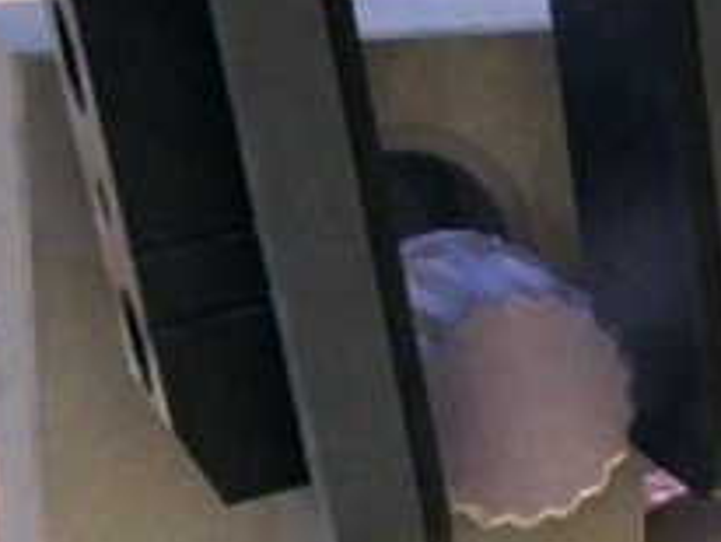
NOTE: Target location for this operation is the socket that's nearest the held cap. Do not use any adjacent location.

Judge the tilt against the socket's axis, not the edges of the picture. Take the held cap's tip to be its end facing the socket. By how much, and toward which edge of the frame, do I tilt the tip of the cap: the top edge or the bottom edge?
12° toward the top edge

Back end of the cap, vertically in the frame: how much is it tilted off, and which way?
12°, up

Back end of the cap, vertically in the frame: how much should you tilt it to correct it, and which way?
12°, down

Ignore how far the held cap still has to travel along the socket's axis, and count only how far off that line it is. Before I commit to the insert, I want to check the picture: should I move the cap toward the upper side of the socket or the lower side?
Move it toward the upper side in the picture.

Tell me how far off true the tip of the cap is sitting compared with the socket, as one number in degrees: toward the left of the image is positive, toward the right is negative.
-6°

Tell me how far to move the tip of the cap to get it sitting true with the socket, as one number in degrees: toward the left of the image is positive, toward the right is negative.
6°

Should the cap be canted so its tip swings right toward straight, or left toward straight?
Left

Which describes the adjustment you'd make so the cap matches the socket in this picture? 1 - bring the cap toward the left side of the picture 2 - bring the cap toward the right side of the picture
1

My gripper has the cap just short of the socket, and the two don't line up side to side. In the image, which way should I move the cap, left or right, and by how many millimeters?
Left, 0.9 mm
